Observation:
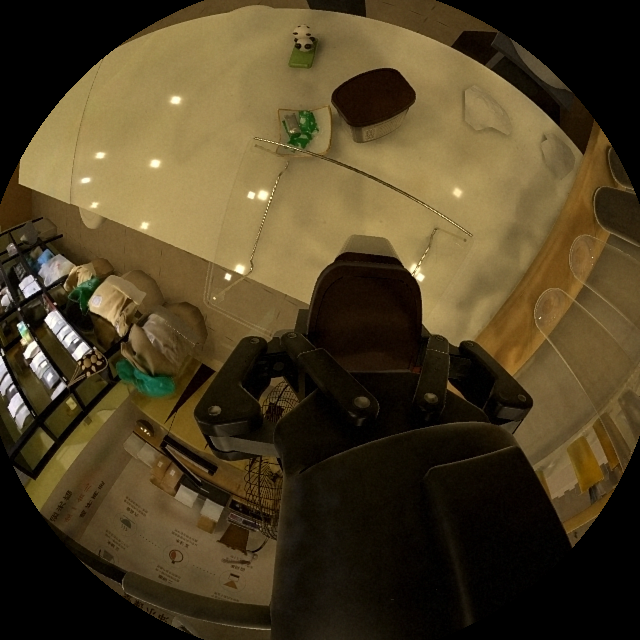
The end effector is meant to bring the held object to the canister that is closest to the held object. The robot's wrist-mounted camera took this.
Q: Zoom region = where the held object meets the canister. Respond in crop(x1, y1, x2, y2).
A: crop(240, 170, 480, 410)
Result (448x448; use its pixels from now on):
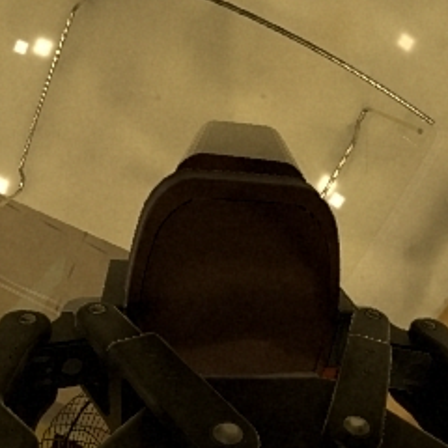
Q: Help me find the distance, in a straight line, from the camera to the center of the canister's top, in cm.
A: 18.6 cm
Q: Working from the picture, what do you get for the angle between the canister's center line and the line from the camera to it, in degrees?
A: 26°
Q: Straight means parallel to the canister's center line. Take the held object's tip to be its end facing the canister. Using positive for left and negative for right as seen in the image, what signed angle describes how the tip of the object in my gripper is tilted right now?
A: 11°
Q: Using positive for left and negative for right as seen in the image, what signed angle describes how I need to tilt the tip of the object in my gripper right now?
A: -11°
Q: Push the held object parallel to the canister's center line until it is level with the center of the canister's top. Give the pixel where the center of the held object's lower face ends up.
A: (231, 263)
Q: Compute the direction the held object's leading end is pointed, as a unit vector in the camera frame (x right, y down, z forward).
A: [0.00, -0.32, 0.95]
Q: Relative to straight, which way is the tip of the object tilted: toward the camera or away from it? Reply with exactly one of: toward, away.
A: away
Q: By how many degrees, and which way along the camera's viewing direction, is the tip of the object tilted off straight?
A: 10° away from the camera
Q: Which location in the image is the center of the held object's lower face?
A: (228, 320)
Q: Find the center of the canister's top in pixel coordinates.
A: (231, 263)
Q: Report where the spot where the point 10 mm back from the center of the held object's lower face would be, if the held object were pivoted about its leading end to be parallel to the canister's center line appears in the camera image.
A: (226, 337)
